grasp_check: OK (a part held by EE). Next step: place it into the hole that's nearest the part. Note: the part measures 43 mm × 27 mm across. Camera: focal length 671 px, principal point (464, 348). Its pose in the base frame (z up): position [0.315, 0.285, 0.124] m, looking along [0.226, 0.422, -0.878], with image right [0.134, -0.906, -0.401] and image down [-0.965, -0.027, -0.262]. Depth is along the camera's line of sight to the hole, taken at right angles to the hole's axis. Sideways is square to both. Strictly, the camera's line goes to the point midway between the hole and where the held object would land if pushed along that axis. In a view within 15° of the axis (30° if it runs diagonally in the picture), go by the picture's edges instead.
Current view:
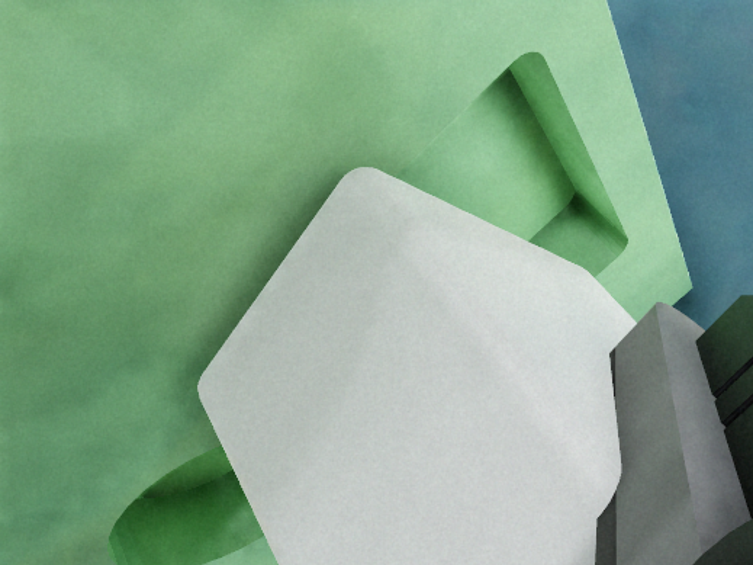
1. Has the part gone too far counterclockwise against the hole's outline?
Yes

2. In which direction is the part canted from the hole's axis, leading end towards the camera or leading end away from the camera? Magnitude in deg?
0°

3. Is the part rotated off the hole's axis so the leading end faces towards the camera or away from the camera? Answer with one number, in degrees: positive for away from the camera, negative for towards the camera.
0

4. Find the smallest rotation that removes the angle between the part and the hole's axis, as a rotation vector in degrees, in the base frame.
[0, 0, 1]

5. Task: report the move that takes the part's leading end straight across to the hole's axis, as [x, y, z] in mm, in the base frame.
[8.0, -8.0, -6.8]

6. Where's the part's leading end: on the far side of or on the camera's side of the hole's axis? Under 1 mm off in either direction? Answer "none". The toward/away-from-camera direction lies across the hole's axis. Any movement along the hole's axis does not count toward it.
camera's side

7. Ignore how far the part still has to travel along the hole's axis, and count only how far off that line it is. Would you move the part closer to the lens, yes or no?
No

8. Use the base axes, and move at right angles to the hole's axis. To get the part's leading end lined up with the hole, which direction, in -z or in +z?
-z

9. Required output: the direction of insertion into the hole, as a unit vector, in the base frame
[0.71, 0.71, 0.00]

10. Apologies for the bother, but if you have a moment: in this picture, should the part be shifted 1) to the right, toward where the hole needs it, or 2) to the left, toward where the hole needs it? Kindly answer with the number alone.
1

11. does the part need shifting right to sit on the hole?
yes

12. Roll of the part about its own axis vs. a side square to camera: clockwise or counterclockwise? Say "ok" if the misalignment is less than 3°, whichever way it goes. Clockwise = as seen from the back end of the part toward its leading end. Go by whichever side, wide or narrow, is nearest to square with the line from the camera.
counterclockwise
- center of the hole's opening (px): (503, 253)
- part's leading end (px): (418, 314)
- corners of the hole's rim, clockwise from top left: (302, 266), (536, 39), (631, 245), (484, 375)
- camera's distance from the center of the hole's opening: 8.0 cm
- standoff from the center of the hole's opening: 0.0026 m
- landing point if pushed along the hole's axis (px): (406, 299)
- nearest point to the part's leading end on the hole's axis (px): (515, 267)
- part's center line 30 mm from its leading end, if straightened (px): (590, 542)
